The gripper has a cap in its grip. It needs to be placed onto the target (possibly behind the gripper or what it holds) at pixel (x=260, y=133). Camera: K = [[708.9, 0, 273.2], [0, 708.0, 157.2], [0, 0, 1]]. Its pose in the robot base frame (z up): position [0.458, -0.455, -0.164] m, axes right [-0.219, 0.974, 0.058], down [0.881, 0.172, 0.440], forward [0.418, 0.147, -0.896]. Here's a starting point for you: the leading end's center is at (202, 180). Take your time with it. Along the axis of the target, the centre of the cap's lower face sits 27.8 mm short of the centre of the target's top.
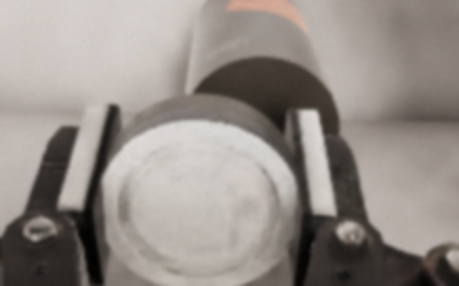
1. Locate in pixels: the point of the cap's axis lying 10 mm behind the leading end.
(200, 205)
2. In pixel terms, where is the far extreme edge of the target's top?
(260, 203)
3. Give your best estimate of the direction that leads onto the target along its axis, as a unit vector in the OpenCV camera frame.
[-0.06, -0.44, 0.90]
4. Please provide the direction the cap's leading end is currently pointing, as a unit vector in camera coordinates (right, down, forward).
[-0.05, -0.48, 0.87]
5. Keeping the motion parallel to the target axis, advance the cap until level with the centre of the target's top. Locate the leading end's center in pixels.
(205, 127)
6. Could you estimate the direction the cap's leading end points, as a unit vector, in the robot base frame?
[-0.05, 0.00, -1.00]
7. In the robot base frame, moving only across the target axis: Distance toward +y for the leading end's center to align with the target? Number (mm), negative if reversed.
13.7
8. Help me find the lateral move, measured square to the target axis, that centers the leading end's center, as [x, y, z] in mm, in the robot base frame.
[-1.2, 13.7, 0.0]
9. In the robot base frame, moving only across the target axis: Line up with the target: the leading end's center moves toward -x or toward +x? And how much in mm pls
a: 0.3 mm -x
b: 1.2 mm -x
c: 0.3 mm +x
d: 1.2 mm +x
b
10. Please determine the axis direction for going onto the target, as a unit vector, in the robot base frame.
[0.00, 0.00, -1.00]
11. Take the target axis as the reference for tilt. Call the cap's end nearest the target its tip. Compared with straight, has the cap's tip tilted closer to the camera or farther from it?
Closer to the camera.
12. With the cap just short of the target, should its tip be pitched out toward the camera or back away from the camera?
Back away from the camera
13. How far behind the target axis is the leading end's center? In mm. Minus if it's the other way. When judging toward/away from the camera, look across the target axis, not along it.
-1.7
